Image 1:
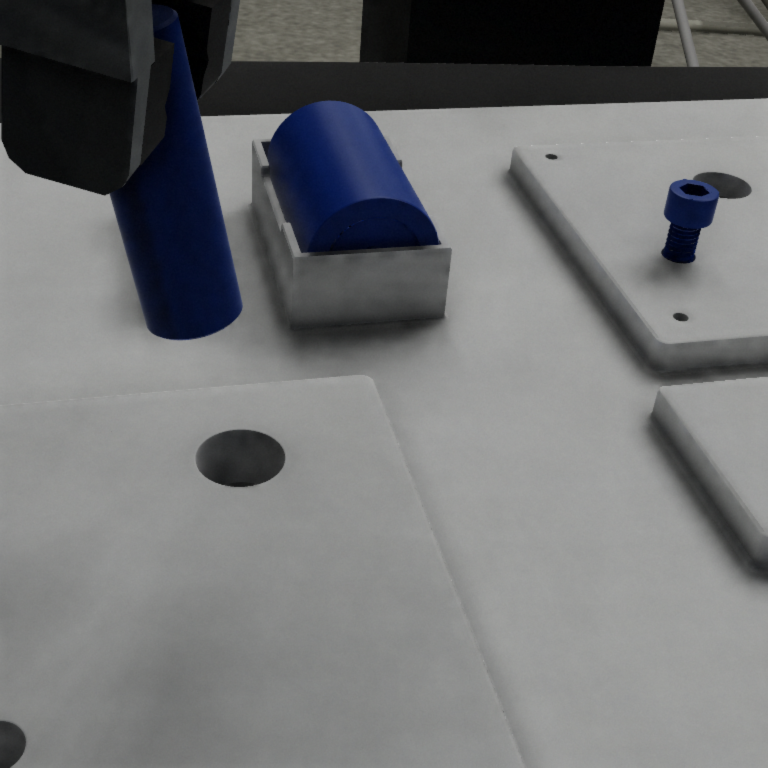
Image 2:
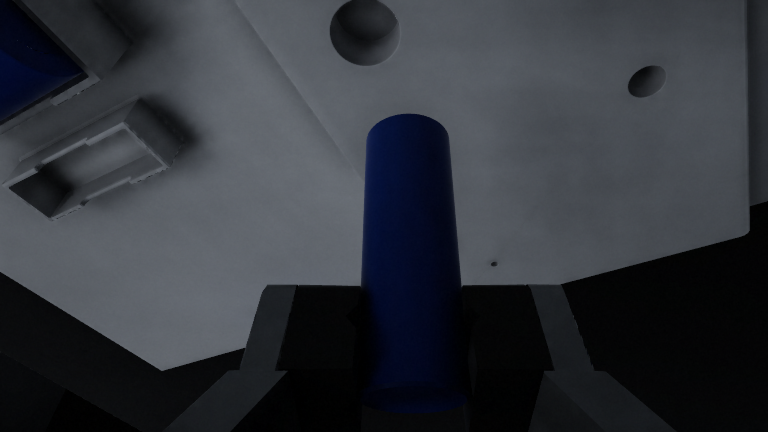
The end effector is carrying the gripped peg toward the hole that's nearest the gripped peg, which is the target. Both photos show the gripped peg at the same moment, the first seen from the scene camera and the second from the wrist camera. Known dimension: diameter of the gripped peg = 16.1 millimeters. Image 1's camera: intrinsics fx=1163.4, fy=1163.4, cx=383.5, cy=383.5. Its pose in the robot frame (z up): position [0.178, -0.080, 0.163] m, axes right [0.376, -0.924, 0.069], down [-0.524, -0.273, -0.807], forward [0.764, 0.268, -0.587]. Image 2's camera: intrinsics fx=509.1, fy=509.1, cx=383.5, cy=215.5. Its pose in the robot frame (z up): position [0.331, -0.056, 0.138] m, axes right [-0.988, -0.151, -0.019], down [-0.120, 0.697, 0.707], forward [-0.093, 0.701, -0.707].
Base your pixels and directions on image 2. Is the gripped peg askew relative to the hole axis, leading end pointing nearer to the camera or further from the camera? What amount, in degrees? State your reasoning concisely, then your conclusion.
If it were straight, the gripped peg would be seen about 37° from end-on
It's seen about 48° from end-on
Its tail end leans 48 - 37 = 11° further from the camera, so its leading end points nearer to the camera
Final answer: nearer, 11°
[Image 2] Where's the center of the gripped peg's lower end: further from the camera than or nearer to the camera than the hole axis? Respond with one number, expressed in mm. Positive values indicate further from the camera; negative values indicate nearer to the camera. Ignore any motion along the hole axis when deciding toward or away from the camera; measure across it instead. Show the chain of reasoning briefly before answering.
Image 2: leading end at (407, 141), hole at (365, 34)
Image 1: leading end at (195, 315), hole at (240, 457)
Let g be the gap along the axis, d the offset away from image 2's camera, and s the offset to the right in image 2
s ≈ 10.0 mm
In image 2 it looks 18.7 mm out along the axis: 0.43 g + 0.9 d - 0.08 s = 18.7
In image 1 it looks 23.4 mm out along the axis: 0.77 g + 0.23 d - 0.6 s = 23.4
Solving: g = 37.0 mm, d = 4.0 mm
Final answer: +4.0
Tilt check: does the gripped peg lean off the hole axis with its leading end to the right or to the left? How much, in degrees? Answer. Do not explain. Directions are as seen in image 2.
left, 1°
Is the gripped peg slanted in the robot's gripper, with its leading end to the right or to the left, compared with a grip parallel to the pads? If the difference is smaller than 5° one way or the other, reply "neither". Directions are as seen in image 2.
neither
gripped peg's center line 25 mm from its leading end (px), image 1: (160, 176)
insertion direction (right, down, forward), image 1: [-0.07, 0.81, 0.59]
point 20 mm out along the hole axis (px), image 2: (360, 76)
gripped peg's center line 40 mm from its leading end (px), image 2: (412, 339)
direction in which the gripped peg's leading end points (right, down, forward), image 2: [0.01, -0.83, 0.56]
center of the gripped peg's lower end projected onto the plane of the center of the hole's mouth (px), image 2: (405, 51)
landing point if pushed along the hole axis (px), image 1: (200, 485)
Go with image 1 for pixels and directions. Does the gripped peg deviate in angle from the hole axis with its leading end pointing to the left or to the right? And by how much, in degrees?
right, 11°
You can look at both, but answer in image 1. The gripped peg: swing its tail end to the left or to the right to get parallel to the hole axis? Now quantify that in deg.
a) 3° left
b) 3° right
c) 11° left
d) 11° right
d
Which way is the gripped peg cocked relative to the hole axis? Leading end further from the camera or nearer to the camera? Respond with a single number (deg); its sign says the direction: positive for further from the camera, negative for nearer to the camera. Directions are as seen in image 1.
-3
